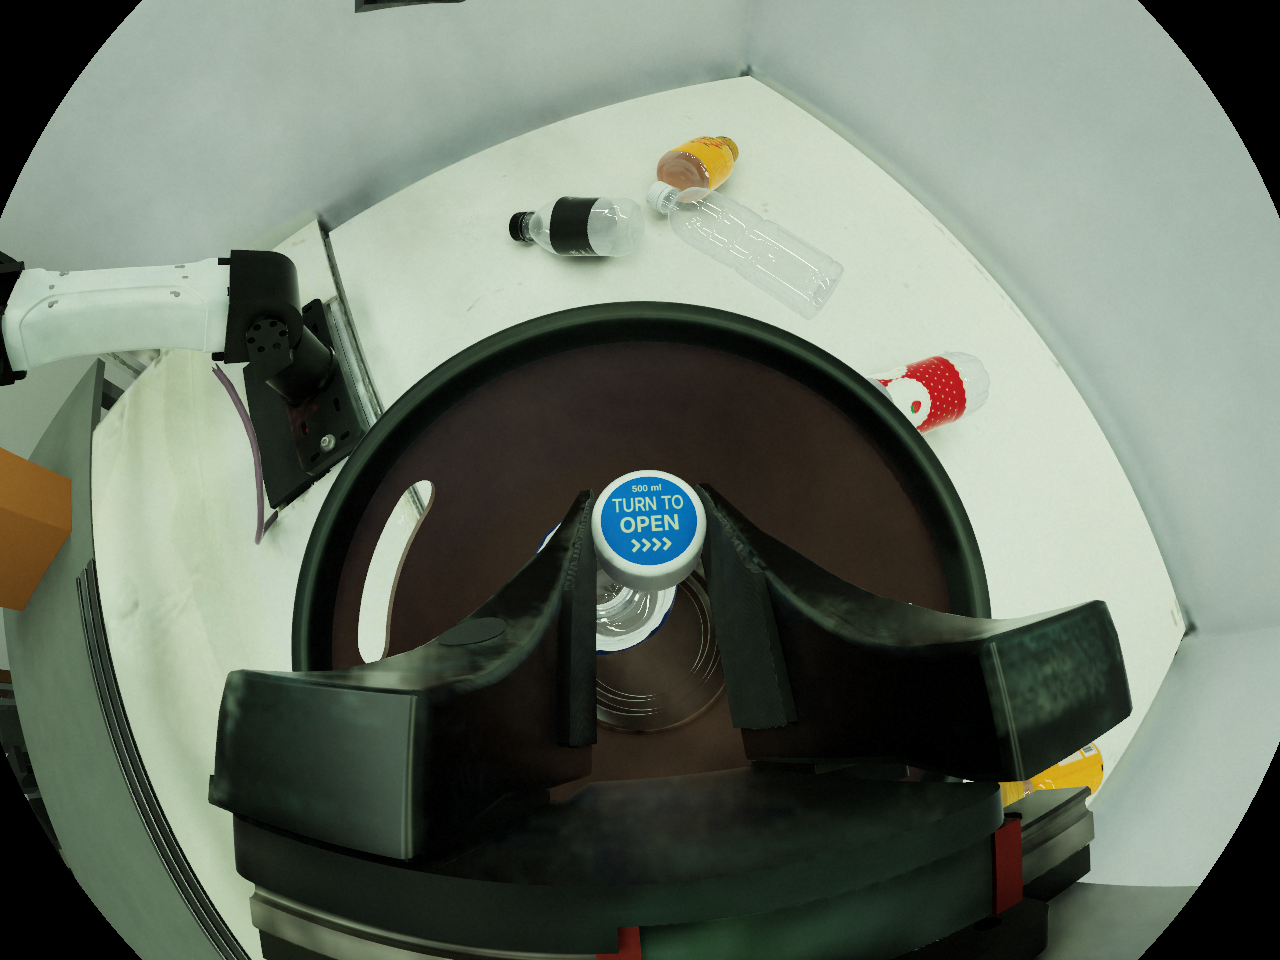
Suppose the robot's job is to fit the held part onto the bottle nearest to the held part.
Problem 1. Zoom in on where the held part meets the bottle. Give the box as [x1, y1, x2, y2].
[550, 410, 820, 680]
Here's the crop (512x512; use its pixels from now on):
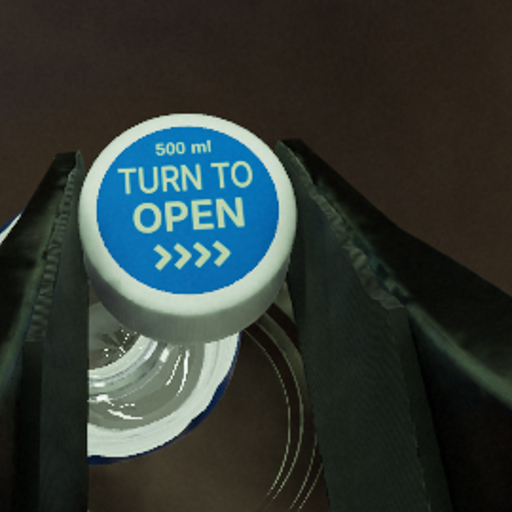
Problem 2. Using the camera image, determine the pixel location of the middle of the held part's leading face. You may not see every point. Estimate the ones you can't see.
(186, 245)
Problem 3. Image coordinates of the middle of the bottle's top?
(81, 304)
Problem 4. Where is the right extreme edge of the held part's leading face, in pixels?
(289, 244)
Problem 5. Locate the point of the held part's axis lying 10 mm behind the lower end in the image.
(187, 220)
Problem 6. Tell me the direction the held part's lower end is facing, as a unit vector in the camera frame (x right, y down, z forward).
[0.01, 0.46, 0.89]
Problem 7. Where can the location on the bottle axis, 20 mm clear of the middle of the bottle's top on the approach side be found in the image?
(69, 290)
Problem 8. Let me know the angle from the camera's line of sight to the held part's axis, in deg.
20 degrees
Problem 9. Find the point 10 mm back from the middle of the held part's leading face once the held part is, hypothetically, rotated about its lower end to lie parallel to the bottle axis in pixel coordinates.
(188, 233)
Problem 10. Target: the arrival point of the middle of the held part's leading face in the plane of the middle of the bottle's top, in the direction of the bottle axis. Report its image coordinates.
(184, 259)
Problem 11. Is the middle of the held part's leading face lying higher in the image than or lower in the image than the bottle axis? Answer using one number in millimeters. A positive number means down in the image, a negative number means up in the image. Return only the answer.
-7.6
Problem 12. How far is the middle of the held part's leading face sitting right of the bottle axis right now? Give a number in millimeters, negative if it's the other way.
16.9
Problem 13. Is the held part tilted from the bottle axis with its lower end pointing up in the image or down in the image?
Down
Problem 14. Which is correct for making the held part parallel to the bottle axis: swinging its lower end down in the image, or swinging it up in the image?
Up
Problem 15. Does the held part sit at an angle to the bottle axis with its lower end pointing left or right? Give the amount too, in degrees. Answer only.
Right, 1 degree
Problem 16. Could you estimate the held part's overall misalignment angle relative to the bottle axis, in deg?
11 degrees
